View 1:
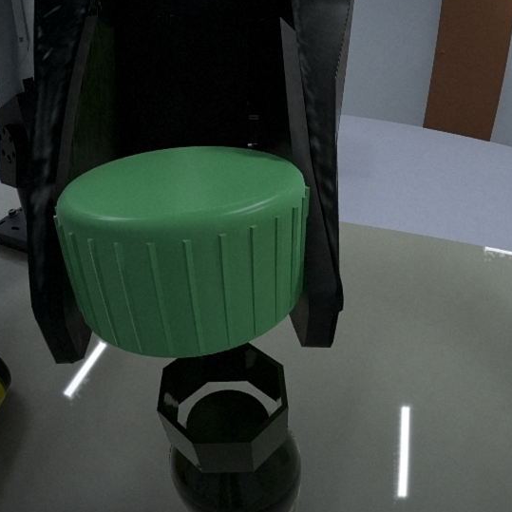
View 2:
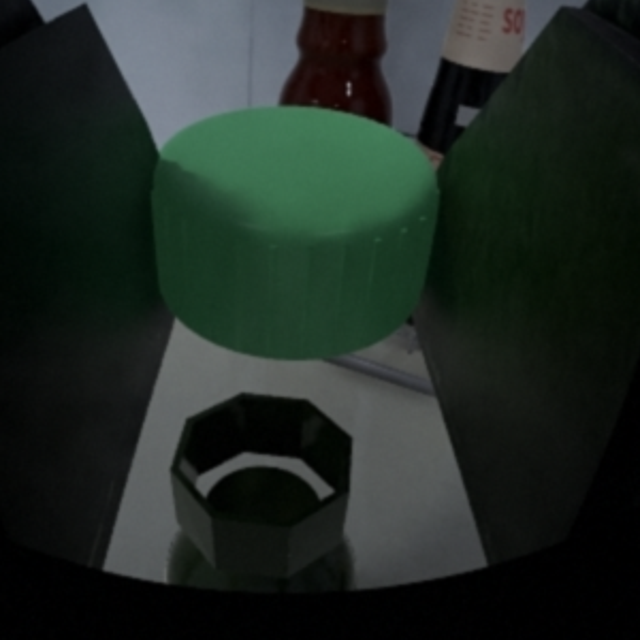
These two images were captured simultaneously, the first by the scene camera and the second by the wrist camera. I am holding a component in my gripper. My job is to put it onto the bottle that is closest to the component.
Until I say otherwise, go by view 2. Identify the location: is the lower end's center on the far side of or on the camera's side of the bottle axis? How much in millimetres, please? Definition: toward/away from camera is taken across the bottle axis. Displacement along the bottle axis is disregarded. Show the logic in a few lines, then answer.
View 2: lower end at [289, 271], bottle at [264, 453]
View 1: lower end at [189, 280], bottle at [221, 387]
Let g be the gap along the axis, d the offset away from view 2's camera, and s the offset to the right in view 2
s ≈ 2.8 mm
In view 2 it looks 25.0 mm out along the axis: 0.67 g + 0.74 d - 0.01 s = 25.0
In view 1 it looks 17.6 mm out along the axis: 0.61 g - 0.79 d + 0.03 s = 17.6
Solving: g = 33.4 mm, d = 3.6 mm
Final answer: Far side, 3.6 mm
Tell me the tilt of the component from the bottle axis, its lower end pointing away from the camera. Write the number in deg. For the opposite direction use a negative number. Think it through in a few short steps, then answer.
Lower end at [289, 271]
10 mm back along its center line: [293, 209]
If it were straight, that would be at [293, 206]
The difference has a component of 2.5 px towards the camera
At about 3.35 px/mm, that's 2.5 / 3.35 = 0.7 mm
Its top leans asin(0.7 / 10) = 4° that way, so its lower end points away from the camera
Final answer: 4
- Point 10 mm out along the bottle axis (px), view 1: [217, 358]
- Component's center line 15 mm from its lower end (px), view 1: [180, 192]
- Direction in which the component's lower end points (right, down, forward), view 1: [-0.05, 0.85, 0.53]
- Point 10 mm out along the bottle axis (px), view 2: [265, 410]
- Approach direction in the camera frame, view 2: [-0.06, 0.83, 0.55]
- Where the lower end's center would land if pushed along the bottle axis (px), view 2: [281, 439]
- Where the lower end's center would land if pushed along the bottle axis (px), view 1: [210, 401]
